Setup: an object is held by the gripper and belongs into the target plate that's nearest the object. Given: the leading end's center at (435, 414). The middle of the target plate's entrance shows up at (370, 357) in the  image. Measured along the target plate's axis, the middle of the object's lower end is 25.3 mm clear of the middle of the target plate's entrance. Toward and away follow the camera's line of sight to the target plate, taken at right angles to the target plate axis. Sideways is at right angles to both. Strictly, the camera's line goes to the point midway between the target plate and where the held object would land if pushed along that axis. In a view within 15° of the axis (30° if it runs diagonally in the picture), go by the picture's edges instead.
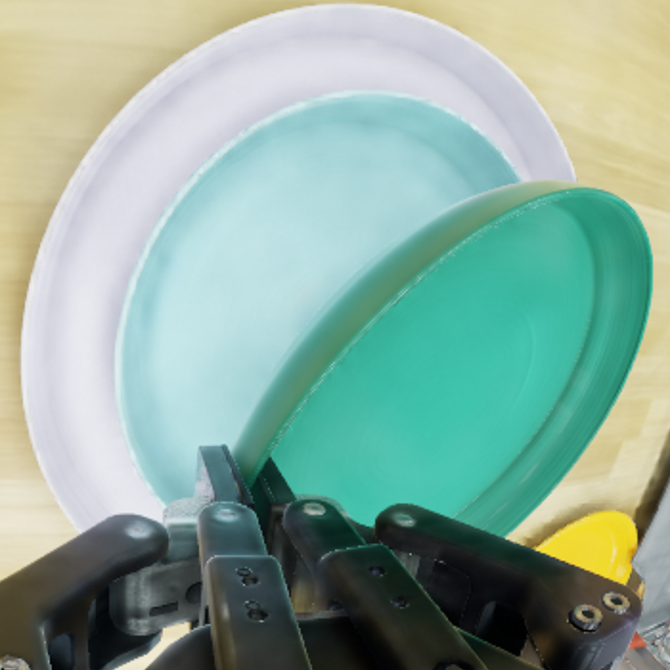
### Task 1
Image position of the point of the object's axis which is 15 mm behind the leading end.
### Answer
(461, 442)
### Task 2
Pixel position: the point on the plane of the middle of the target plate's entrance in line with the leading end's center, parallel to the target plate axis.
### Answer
(399, 384)
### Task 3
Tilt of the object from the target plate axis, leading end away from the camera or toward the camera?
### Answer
toward
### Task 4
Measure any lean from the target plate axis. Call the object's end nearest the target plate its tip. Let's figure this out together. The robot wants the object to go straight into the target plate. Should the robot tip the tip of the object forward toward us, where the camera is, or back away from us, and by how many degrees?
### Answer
Back away from us, 16 degrees.
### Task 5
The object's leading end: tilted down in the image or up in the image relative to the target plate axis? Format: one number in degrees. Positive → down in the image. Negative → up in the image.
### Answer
-7
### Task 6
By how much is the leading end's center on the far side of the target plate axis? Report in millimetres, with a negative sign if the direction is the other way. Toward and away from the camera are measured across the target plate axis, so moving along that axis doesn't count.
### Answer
+18.9
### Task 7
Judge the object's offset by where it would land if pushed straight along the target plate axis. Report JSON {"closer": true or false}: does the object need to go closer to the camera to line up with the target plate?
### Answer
{"closer": true}
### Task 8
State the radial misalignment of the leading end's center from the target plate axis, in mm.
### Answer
18.9 mm
